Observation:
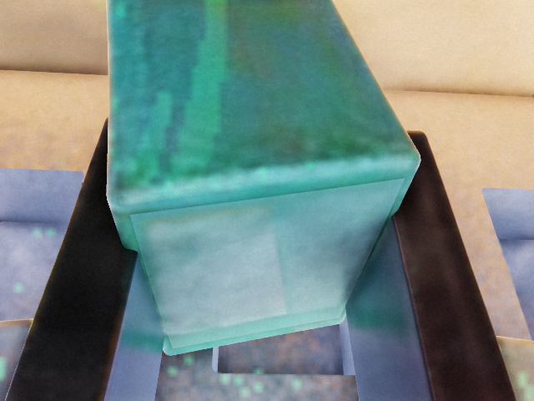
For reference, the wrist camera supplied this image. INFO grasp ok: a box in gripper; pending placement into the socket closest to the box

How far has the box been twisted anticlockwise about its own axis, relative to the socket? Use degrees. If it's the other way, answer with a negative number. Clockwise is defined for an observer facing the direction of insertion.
12
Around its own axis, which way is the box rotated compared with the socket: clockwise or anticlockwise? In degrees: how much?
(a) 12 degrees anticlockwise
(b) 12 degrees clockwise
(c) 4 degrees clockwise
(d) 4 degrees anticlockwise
a
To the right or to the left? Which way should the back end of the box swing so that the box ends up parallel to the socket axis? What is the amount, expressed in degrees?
1 degree right
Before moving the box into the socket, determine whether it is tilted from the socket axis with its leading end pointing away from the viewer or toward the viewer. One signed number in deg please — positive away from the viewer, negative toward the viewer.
-4
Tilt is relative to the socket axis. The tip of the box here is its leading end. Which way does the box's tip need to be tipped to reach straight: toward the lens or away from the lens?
Away from the lens, by 4°.
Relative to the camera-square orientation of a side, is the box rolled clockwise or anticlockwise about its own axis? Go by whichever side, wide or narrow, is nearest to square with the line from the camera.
anticlockwise
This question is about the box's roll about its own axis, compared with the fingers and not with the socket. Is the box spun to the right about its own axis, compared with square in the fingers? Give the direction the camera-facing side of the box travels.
yes
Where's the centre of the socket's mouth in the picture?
[290, 263]
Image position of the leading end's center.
[233, 231]
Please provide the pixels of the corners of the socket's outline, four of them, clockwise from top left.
[223, 177], [350, 182], [374, 376], [209, 373]
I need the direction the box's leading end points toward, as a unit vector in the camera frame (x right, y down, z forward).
[-0.06, 0.62, 0.79]
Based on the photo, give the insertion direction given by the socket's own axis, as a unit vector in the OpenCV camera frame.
[-0.06, 0.56, 0.83]
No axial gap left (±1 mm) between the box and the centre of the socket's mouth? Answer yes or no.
no
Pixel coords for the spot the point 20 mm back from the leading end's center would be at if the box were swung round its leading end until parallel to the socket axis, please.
[234, 159]
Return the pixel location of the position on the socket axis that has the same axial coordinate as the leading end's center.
[297, 234]
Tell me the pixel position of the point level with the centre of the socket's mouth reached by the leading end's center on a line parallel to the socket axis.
[233, 260]
